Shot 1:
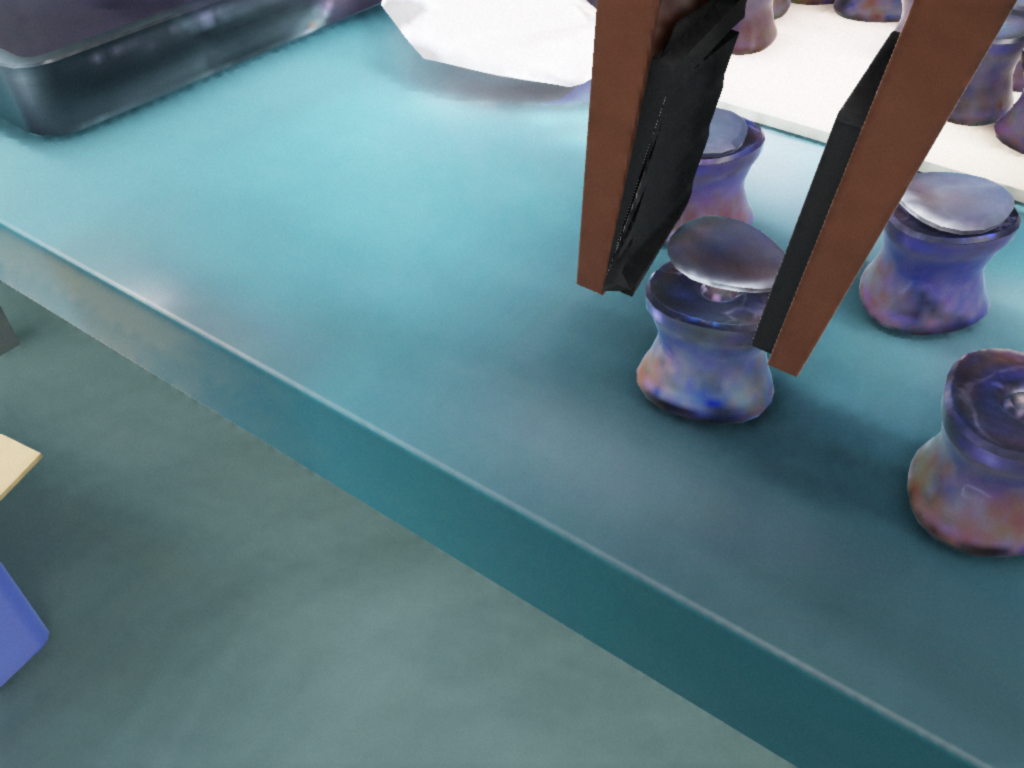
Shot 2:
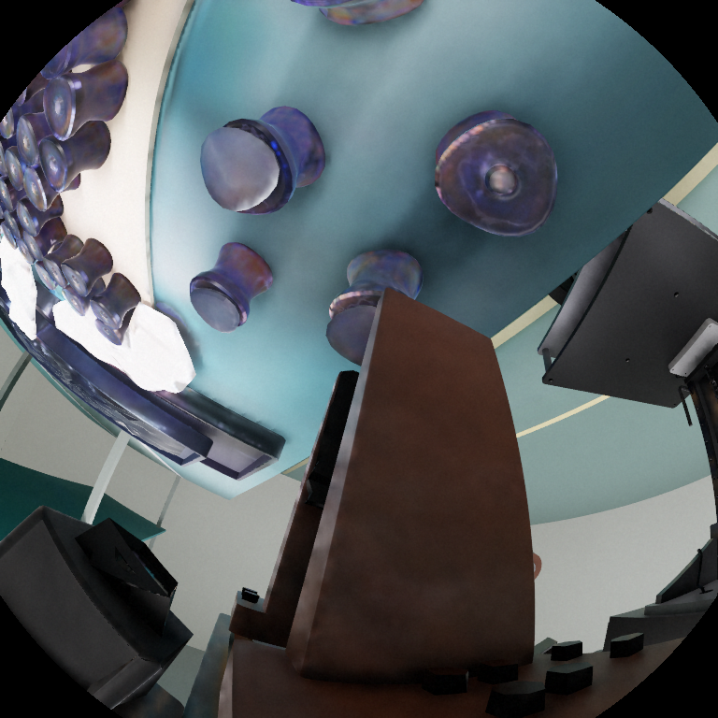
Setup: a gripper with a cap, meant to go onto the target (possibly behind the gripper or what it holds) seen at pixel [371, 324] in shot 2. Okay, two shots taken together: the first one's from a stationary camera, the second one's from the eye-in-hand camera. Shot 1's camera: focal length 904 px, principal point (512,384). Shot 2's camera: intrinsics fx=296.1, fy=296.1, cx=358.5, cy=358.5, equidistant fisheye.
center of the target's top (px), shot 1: (719,284)
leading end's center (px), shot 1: (728,257)
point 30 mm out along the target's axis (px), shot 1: (744,112)
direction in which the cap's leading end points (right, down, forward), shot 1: [-0.12, 0.73, 0.68]
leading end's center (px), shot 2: (366,337)
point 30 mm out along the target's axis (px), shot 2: (339,426)
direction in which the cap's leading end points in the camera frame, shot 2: [0.26, -0.66, 0.71]
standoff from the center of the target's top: 5.4 mm
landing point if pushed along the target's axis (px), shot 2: (371,322)
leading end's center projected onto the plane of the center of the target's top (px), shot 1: (724,284)
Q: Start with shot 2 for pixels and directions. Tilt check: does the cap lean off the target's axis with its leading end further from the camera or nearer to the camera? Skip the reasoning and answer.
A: further
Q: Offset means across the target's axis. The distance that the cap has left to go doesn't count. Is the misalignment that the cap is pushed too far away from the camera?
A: No
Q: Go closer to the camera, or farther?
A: Farther.
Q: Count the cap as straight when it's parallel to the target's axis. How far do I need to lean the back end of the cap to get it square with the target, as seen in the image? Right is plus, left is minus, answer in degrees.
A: 3°
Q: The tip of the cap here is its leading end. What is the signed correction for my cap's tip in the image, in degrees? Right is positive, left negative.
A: -3°
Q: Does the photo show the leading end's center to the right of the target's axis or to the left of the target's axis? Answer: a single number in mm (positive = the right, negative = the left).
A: -0.2
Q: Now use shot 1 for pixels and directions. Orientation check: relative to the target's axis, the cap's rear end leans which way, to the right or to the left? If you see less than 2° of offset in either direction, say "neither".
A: right
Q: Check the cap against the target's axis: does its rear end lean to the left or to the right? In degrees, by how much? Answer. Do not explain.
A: 9° right
